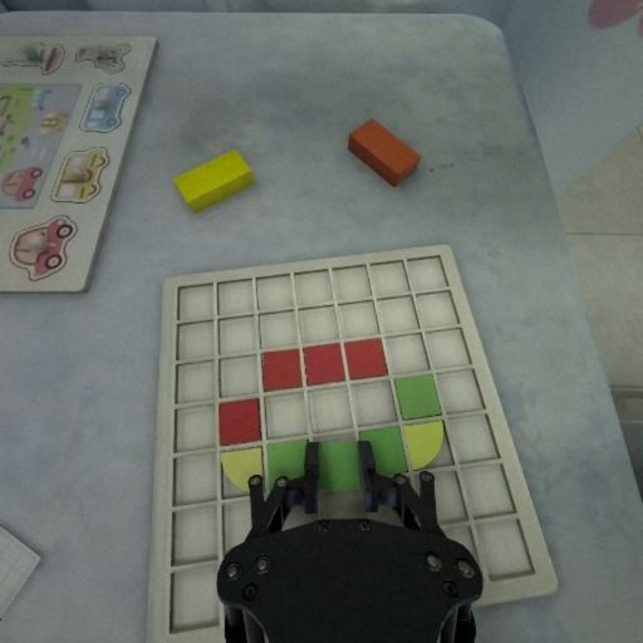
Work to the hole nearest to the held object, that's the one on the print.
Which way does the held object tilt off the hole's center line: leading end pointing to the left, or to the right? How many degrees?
Can't tell exactly from this view: probably between 27° left and 9° right. A closer look or another angle would help.
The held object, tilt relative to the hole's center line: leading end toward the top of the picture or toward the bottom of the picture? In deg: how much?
Unclear from this view: somewhere between 0° and 36° down. I'd look again from closer, or from another side.
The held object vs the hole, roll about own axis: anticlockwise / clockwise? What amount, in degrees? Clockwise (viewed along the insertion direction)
7° clockwise
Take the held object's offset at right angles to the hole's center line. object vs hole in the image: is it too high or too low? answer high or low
low
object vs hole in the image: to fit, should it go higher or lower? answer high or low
high
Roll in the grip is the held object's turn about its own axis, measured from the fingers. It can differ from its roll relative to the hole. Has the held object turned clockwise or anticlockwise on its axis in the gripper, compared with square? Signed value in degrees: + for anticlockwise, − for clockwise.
0
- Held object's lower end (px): (338, 464)
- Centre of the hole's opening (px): (336, 458)
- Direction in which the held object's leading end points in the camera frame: [0.03, 0.38, 0.92]
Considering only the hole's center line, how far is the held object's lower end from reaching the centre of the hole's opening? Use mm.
Hard to tell when looking along the axis: probably 0 to 16 mm. A look from the side would settle it.
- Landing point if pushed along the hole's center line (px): (338, 463)
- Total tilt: 6°
